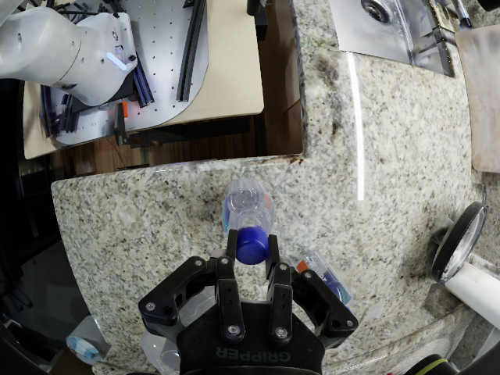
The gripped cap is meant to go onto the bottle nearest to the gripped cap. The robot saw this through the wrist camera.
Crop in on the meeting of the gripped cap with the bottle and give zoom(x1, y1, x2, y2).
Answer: zoom(190, 170, 290, 270)
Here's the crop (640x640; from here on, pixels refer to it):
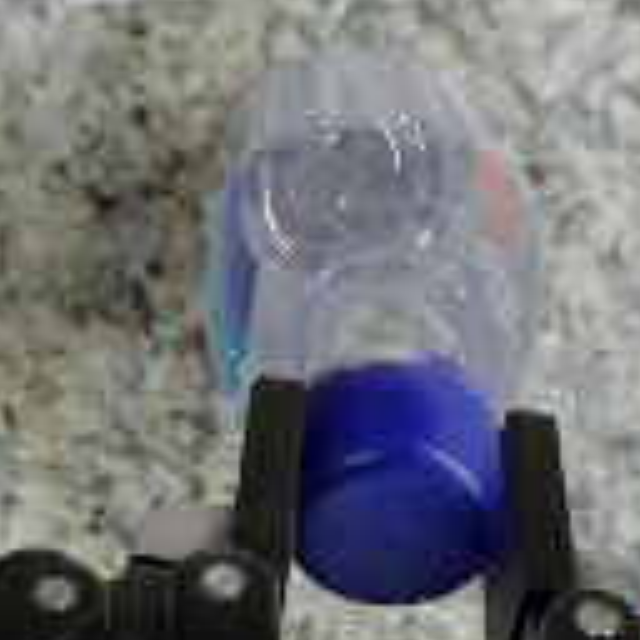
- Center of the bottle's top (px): (388, 387)
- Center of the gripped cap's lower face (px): (391, 431)
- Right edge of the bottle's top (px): (471, 375)
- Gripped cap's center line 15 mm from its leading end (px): (391, 497)
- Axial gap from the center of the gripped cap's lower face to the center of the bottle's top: 13 mm
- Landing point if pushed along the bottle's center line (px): (387, 400)
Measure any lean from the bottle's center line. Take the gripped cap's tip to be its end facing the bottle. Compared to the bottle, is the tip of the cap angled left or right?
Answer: Right.
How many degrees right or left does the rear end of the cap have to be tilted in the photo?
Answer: 5° right.
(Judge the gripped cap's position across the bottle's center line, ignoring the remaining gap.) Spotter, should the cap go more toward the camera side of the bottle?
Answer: Yes
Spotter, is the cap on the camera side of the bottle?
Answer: No
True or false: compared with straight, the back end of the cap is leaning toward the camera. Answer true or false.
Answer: false
